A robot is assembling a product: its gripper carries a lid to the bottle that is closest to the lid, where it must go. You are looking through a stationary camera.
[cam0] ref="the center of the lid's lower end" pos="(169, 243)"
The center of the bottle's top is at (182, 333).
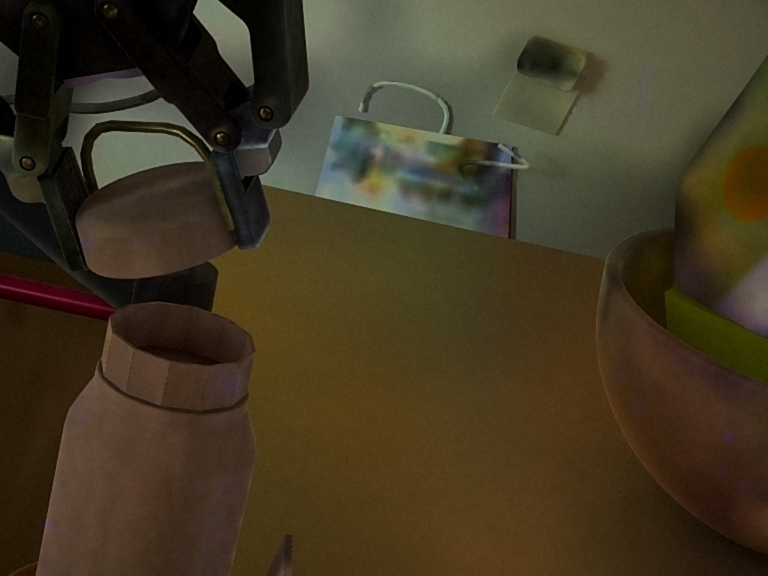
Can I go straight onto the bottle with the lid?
No. Swing the lid's upper end 24.6° right, pivoting on its bottom. Shift the lid 10.7 mm right and 3.3 mm away from the camera. Then guide it straight on.
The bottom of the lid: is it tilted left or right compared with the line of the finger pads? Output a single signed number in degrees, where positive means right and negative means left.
-0.1
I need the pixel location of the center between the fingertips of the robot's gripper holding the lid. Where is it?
(173, 257)
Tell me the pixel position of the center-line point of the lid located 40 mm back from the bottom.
(141, 137)
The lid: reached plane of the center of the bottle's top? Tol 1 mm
No
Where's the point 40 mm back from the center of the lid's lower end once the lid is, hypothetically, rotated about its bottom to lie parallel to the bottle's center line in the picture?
(191, 136)
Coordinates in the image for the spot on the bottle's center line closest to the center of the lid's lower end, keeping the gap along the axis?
(200, 245)
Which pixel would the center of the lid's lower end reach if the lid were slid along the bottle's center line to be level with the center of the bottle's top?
(152, 331)
